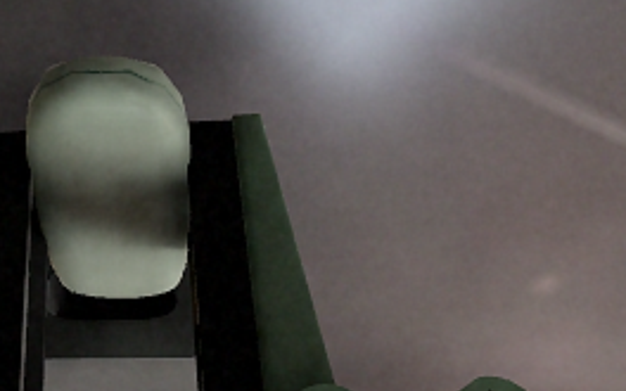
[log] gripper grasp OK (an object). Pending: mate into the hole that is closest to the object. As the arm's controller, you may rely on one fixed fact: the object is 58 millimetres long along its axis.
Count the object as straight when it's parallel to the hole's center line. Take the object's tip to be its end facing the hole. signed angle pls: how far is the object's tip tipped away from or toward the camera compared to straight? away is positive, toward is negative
+4°

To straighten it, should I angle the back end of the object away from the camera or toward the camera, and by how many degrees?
Away from the camera, 4 degrees

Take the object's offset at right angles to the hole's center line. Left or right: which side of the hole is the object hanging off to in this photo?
right

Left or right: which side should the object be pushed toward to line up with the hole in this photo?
left

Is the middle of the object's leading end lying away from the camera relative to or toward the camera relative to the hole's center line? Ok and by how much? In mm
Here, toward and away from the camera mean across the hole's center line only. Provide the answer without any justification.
Toward, 4.3 mm

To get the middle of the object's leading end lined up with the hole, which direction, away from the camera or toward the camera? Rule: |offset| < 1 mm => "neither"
Away

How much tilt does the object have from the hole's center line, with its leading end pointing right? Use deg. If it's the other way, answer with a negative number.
0
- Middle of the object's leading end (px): (122, 289)
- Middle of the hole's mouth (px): (111, 291)
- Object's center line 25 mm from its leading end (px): (115, 212)
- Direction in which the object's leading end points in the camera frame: [0.01, 0.51, 0.86]
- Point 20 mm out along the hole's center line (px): (103, 228)

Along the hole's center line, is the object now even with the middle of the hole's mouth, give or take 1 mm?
No
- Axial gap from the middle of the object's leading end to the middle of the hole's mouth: 6.6 mm
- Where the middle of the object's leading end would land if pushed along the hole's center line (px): (125, 308)
